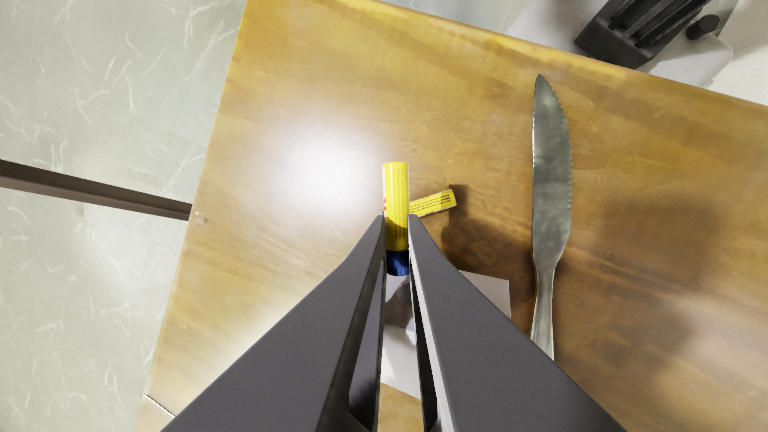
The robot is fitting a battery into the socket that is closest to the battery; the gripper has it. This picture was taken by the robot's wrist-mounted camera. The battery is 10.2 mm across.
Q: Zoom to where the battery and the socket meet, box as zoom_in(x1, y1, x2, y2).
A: zoom_in(260, 130, 450, 320)
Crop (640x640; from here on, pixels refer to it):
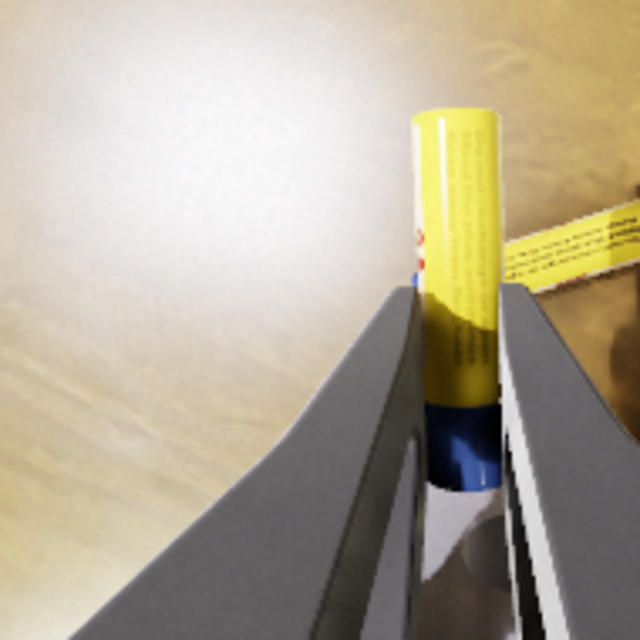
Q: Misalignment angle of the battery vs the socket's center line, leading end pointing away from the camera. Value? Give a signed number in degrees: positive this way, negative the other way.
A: -21
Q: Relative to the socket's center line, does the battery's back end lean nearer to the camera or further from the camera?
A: further
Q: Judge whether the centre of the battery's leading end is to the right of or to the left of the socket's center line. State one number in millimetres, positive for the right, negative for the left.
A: -5.6
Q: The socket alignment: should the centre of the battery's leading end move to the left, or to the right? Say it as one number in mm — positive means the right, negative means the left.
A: 5.6
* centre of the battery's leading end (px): [468, 486]
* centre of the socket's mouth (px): [516, 551]
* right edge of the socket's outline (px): [569, 551]
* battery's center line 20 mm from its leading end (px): [463, 321]
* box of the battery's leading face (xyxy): [426, 472, 511, 502]
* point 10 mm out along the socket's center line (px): [515, 489]
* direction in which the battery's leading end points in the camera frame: [0.04, 1.00, 0.09]
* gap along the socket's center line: 11.1 mm
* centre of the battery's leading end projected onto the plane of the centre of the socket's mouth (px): [471, 555]
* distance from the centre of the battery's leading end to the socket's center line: 5.7 mm
